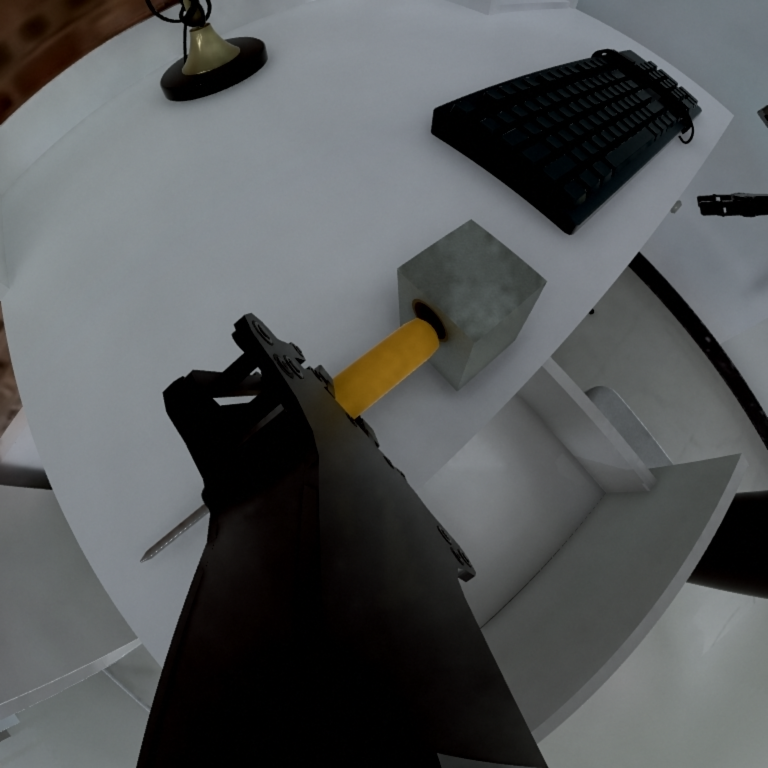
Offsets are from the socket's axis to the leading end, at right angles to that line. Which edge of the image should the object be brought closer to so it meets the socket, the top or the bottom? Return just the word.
top
